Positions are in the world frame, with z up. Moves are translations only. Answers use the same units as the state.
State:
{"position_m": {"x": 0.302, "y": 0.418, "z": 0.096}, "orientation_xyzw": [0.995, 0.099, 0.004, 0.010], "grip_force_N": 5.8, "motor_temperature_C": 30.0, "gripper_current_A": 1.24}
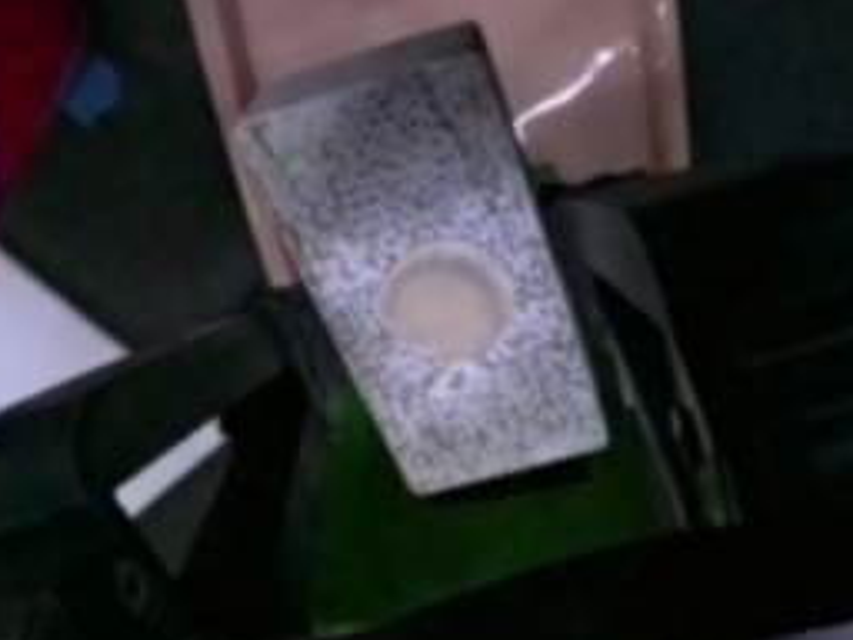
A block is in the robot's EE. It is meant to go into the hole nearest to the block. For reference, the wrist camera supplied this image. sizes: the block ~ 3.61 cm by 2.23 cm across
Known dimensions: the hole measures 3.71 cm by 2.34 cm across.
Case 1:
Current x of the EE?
0.302
